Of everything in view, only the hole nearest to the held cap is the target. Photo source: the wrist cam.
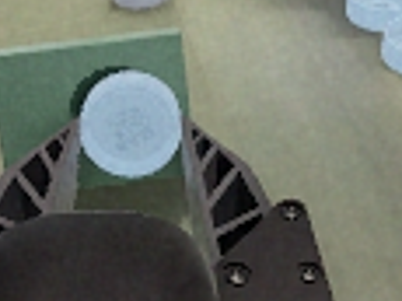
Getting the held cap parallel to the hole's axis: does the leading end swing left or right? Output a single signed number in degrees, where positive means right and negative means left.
-1.4

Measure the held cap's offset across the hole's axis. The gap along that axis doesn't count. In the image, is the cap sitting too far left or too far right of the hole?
Right

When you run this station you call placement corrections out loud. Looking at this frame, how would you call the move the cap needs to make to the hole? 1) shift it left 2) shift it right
1

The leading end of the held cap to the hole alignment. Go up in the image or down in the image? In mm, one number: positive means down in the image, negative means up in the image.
0

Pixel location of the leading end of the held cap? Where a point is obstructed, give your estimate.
x=131, y=119

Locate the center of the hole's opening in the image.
x=117, y=115

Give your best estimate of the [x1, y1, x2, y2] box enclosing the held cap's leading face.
[82, 71, 180, 164]

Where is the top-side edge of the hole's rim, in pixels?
x=116, y=66

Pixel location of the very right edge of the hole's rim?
x=166, y=115

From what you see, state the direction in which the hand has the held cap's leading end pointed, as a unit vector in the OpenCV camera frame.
[0.00, -0.31, 0.95]

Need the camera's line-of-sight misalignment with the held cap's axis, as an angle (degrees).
16.7

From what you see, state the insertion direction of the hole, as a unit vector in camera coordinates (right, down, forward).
[-0.03, -0.23, 0.97]

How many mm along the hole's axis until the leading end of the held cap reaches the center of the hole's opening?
Hard to tell from nearly end-on: roughly 1 to 22 mm. A side view would help.

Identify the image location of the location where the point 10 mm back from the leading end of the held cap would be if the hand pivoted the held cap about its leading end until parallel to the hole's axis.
x=131, y=125

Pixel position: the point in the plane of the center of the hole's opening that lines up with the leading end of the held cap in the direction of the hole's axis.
x=131, y=116
